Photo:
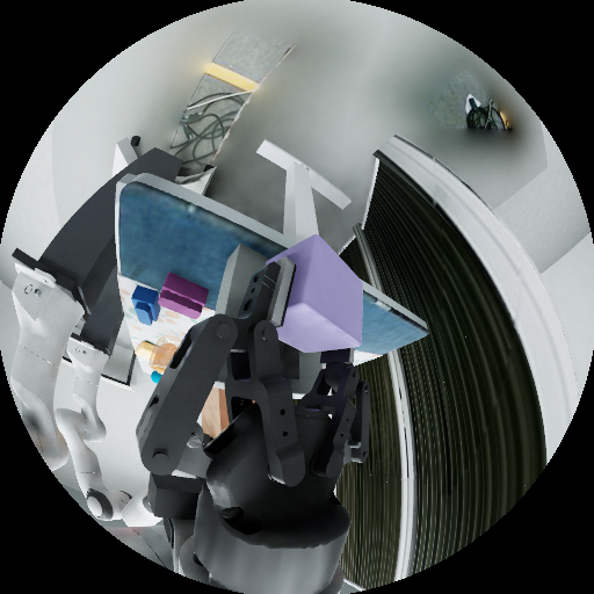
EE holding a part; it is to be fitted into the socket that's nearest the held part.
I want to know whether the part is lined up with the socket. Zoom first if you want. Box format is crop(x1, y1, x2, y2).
crop(190, 210, 410, 430)
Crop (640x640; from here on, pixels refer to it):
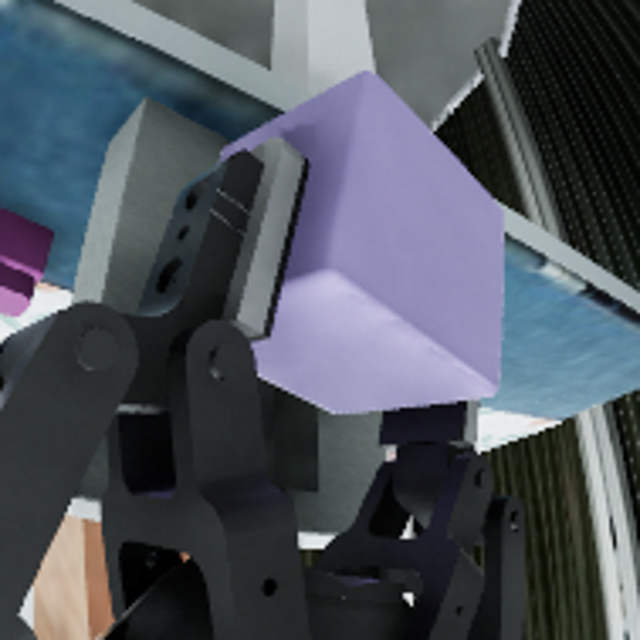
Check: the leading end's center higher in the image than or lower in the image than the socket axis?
higher
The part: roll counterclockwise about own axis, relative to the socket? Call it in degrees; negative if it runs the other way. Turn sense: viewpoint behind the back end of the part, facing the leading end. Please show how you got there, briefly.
Across its leading end, its midline runs from [256, 377] to [296, 210]
Matched to the socket, that would run from [265, 381] to [289, 205]
So it's rolled about 6° clockwise
=> -6
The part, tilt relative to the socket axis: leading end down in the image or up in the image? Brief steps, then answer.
Leading end at [278, 288]
30 mm back along its center line: [378, 257]
If it were straight, that would be at [368, 230]
The difference has a component of 29.0 px down in the image
At about 4.84 px/mm, that's 29.0 / 4.84 = 6.0 mm
Its back end leans asin(6.0 / 30) = 12° that way, so its leading end points up in the image
=> up
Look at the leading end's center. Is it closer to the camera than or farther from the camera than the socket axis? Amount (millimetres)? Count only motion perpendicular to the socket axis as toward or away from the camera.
closer, 5.0 mm
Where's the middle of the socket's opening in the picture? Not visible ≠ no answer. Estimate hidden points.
[242, 397]
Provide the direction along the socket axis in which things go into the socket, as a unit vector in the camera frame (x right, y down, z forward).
[-0.65, 0.44, 0.62]
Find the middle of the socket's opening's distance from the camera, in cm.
17.4 cm
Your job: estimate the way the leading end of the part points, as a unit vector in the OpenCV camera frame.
[-0.72, 0.25, 0.65]
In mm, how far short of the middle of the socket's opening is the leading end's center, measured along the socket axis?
37.6 mm
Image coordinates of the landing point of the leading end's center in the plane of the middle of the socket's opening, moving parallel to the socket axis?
[195, 340]
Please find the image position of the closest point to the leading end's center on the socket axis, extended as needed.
[332, 355]
